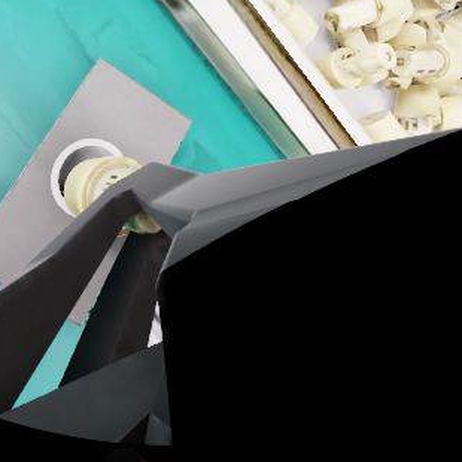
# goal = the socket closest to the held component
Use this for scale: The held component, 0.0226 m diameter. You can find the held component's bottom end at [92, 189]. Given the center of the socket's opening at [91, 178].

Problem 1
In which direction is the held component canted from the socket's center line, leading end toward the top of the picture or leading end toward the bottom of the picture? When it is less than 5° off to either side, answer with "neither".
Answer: neither
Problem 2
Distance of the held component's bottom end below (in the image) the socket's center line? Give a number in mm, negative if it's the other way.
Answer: 3.1
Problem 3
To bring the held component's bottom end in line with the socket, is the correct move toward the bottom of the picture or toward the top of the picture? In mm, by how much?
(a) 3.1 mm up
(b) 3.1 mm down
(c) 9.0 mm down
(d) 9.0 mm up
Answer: a
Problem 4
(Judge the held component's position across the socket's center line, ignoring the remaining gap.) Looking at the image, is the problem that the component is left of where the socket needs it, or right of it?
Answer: It's left of it.
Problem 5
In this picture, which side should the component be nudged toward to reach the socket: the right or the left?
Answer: It should be nudged toward the right.
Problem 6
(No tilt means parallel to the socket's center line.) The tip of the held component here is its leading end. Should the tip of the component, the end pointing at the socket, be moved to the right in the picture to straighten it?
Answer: Yes
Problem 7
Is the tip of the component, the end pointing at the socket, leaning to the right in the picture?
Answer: No
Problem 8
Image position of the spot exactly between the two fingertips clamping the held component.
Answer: [148, 196]
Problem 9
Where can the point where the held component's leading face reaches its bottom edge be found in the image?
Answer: [91, 220]
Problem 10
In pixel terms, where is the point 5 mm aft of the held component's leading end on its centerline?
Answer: [98, 190]
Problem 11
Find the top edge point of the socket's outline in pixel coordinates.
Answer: [91, 145]
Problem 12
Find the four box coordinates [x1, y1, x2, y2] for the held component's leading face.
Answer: [63, 158, 119, 220]
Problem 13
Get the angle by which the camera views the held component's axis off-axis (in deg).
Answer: 22°
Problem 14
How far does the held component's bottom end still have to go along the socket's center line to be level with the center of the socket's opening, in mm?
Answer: Hard to tell when looking along the axis: roughly 0 to 11 mm. A side view would settle it.
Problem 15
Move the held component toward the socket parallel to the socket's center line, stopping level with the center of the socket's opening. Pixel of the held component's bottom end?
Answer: [88, 187]
